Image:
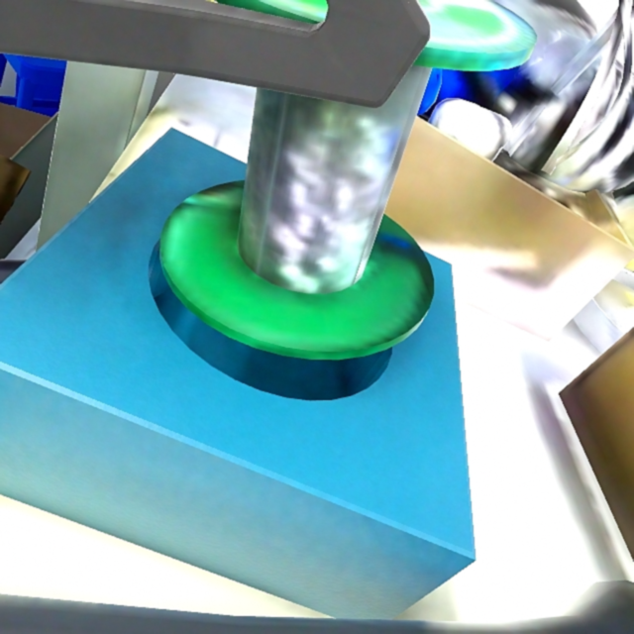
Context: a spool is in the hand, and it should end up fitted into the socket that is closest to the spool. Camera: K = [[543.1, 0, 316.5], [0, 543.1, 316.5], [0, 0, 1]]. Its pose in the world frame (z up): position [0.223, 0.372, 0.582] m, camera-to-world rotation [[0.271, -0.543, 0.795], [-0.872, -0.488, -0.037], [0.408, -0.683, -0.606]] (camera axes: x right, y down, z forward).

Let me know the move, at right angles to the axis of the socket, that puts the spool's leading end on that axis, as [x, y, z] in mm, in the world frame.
[0.4, 0.6, 0.0]
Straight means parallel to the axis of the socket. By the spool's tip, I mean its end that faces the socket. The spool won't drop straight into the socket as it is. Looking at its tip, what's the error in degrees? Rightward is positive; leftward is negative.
+12°
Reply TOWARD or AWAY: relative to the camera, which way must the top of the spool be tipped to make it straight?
AWAY
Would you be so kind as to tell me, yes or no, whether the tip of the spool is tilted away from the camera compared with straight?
Yes
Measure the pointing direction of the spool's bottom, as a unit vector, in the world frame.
[0.08, -0.20, -0.98]
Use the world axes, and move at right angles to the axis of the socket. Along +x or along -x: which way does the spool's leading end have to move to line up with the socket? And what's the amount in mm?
0 mm
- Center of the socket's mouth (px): (279, 295)
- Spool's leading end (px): (300, 258)
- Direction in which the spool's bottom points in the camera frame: [-0.20, 0.72, 0.66]
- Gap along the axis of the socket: 16 mm
